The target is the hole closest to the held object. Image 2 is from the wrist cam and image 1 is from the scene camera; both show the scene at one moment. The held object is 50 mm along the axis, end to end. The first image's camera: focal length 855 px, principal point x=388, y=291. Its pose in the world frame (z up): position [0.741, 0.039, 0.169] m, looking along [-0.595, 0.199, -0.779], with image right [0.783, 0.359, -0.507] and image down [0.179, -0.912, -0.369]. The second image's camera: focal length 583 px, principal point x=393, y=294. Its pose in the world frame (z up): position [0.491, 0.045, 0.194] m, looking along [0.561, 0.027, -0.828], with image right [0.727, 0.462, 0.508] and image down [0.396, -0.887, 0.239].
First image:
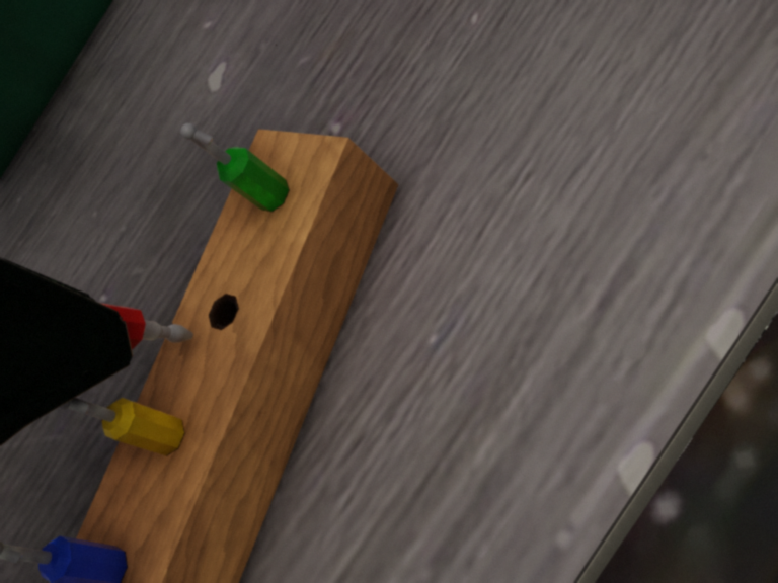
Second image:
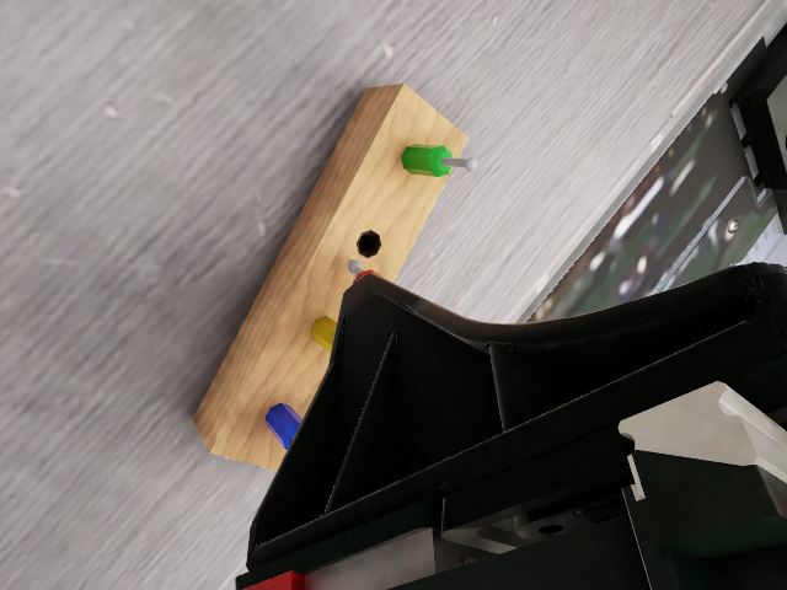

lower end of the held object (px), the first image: x=191, y=335
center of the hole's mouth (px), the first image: x=223, y=311
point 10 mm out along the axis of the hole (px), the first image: x=195, y=296
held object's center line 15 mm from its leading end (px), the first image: x=140, y=329
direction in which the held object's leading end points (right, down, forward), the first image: [0.60, 0.14, 0.79]
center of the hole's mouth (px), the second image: x=369, y=244
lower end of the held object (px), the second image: x=350, y=261
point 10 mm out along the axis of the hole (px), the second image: x=383, y=249
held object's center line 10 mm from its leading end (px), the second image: x=360, y=274
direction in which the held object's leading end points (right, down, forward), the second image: [-0.36, -0.44, 0.82]
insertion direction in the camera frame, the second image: [-0.51, -0.24, 0.83]
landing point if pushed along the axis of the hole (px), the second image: x=347, y=260
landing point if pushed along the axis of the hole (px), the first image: x=198, y=338

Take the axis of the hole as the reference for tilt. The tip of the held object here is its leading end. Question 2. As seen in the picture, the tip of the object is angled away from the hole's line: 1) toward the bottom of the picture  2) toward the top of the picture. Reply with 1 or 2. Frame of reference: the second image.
2

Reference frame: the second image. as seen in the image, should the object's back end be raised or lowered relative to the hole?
it should be raised.

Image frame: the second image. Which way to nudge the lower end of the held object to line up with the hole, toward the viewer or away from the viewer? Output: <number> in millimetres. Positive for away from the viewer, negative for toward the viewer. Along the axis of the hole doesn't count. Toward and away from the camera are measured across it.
5

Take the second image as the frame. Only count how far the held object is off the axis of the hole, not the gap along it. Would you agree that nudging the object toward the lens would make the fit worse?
Yes

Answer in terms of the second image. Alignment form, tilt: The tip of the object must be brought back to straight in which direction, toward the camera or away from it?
The tip must be brought back 3° toward the camera.

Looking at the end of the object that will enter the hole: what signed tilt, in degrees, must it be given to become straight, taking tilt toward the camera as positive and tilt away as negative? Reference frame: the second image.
3°
